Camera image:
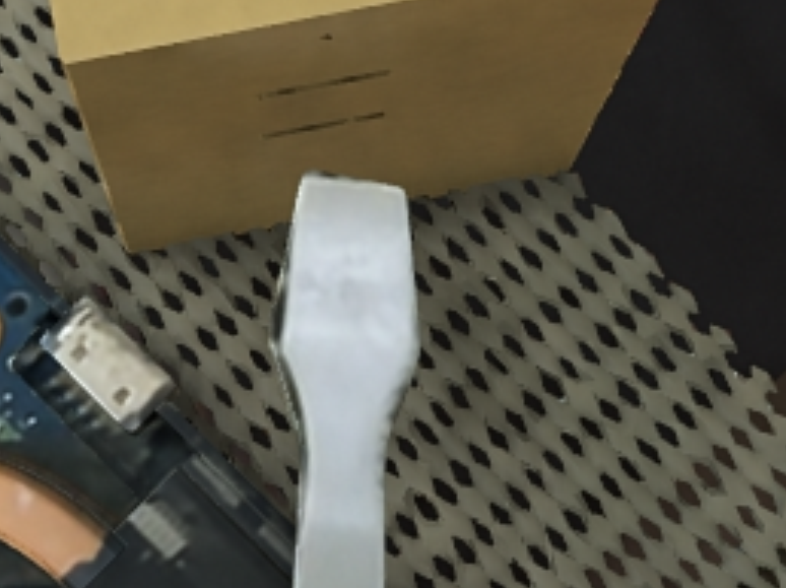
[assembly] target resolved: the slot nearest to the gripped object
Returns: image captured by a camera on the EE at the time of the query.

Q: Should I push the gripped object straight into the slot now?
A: Not yet. Tilt the gripped object's rear end 13.0° right, pivoting on its leading end. Turn it 6.7° counterclockwise, as seen from its rear end. Shift the gripped object 0.8 mm left and 3.6 mm away from the camera. Then push it straight in.

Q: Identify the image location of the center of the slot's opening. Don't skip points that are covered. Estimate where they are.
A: (324, 84)

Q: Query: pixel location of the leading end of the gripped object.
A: (352, 172)

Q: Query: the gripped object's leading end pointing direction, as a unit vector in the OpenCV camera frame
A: [0.05, -0.96, 0.27]

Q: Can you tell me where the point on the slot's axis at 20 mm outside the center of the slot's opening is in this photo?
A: (366, 277)

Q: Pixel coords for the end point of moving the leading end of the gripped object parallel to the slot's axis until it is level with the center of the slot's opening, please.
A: (330, 70)

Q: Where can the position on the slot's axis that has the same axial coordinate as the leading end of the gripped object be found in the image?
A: (346, 184)
